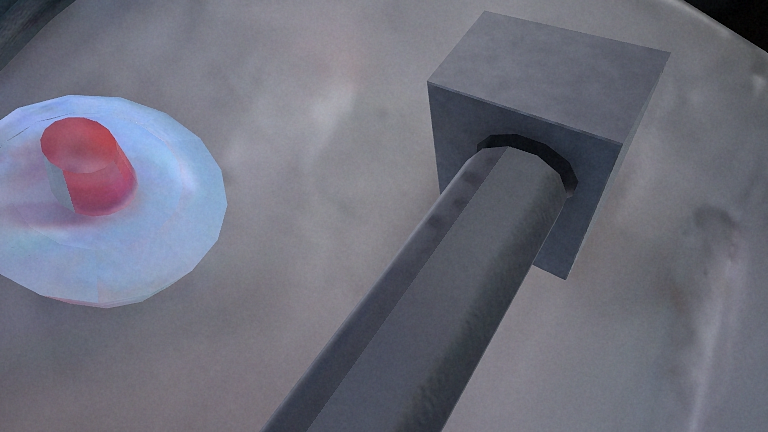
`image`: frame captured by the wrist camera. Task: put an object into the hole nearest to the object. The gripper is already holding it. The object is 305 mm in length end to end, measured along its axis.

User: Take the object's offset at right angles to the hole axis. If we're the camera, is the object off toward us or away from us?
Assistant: toward us
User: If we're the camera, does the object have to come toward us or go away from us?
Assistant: away from us
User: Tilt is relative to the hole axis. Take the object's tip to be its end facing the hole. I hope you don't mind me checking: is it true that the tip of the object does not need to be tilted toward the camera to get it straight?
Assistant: No
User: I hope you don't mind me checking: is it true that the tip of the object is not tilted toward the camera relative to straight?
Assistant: Yes
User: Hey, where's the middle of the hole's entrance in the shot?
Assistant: (523, 169)
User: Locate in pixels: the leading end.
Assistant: (512, 185)
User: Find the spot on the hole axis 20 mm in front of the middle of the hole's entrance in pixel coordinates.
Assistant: (499, 208)
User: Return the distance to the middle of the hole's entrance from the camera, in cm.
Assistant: 17.7 cm
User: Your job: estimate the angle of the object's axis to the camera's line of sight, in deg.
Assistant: 45 degrees
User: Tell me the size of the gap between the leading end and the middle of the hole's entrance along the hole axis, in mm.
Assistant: 11.1 mm
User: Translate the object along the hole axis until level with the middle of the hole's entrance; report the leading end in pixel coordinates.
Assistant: (526, 164)
